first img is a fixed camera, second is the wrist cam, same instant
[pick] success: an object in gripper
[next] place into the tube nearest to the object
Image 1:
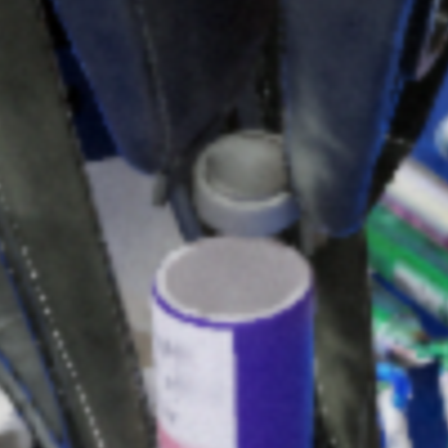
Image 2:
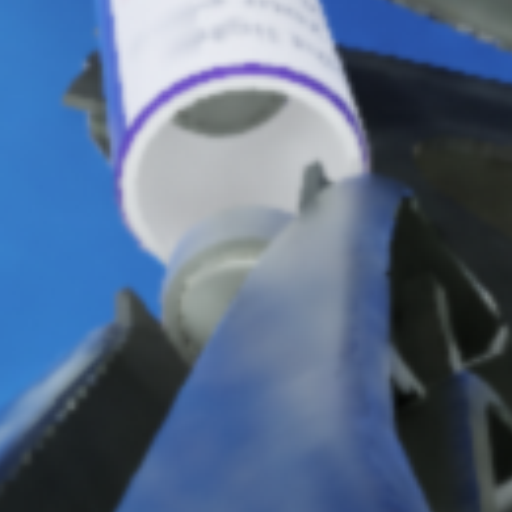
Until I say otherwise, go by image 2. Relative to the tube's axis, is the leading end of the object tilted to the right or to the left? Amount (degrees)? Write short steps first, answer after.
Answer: Leading end at [258, 284]
10 mm back along its center line: [237, 399]
If it were straight, that would be at [288, 417]
The difference has a component of 45.6 px to the left
At about 23.51 px/mm, that's 45.6 / 23.51 = 1.9 mm
Its rear end leans asin(1.9 / 10) = 11° that way, so its leading end points to the right
Answer: 11° right
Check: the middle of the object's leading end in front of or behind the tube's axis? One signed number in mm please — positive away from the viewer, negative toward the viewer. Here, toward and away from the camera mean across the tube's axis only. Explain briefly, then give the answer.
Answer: Image 2: leading end at [258, 284], tube at [242, 181]
Image 1: leading end at [250, 198], tube at [232, 278]
Let g be the gap along the axis, d the offset away from image 2's camera, and s the offset to the right in image 2
s ≈ -0.4 mm
In image 2 it looks 4.9 mm out along the axis: 0.53 g + 0.85 d = 4.9
In image 1 it looks 5.9 mm out along the axis: 0.83 g + 0.36 d + 0.43 s = 5.9
Solving: g = 6.6 mm, d = 1.6 mm
Answer: +1.6
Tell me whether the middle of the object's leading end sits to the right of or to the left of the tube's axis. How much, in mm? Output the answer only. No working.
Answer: 0.4 mm left
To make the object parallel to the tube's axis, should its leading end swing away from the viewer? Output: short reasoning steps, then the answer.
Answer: Leading end at [258, 284]
10 mm back along its center line: [237, 399]
If it were straight, that would be at [288, 417]
The difference has a component of 24.3 px toward the viewer
At about 18.28 px/mm, that's 24.3 / 18.28 = 1.3 mm
Its rear end leans asin(1.3 / 10) = 7° that way, so its leading end points away from the viewer
Answer: no
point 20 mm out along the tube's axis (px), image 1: [223, 38]
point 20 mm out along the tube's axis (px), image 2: [302, 436]
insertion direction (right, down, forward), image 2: [-0.11, -0.54, 0.84]
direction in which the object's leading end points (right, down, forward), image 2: [0.11, -0.46, 0.88]
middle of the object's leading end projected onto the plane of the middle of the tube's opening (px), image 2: [242, 211]
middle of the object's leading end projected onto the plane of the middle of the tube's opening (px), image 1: [252, 270]
